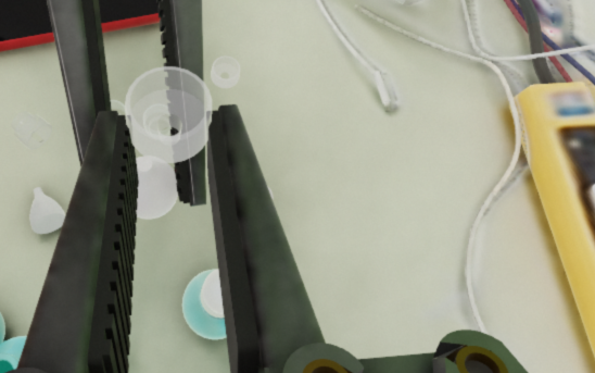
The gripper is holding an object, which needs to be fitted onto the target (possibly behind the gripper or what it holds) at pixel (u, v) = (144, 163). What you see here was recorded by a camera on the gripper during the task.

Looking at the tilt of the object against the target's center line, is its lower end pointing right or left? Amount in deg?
Left, 1°
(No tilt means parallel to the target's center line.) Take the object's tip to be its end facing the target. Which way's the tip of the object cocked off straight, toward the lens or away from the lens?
Toward
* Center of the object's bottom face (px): (169, 136)
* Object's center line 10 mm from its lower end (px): (169, 116)
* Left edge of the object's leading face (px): (158, 137)
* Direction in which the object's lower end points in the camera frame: [-0.07, 0.45, 0.89]
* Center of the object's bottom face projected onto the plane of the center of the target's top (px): (170, 164)
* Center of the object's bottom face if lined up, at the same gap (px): (139, 135)
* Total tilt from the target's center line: 4°
